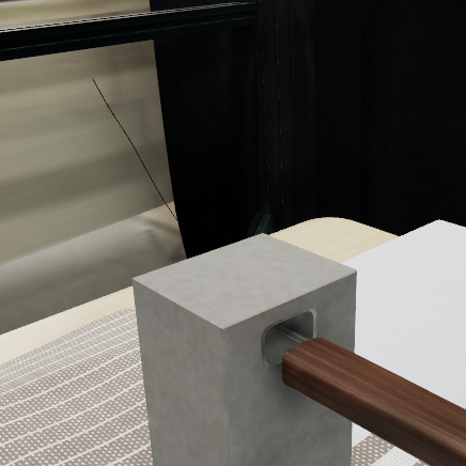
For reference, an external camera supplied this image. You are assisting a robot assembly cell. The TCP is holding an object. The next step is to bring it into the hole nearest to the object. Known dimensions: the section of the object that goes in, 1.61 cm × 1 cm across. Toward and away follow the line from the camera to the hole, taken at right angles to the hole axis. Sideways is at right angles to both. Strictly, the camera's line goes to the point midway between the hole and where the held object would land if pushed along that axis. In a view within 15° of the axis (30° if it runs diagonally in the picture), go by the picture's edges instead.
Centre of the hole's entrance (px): (289, 337)
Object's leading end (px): (298, 357)
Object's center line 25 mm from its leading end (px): (369, 395)
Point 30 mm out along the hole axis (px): (376, 382)
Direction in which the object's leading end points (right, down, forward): [-0.66, -0.30, 0.69]
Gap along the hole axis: 3 mm
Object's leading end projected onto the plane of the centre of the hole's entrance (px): (291, 353)
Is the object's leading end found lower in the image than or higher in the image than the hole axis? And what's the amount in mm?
4 mm lower
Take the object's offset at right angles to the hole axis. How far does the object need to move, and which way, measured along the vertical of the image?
4 mm toward the top
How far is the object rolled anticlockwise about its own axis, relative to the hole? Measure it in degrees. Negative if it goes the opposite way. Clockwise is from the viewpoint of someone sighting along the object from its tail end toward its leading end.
-1
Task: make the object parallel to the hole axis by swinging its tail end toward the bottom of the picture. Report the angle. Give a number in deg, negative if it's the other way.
0
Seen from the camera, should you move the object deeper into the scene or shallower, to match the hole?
Shallower
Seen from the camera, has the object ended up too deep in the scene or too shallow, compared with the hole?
Too deep
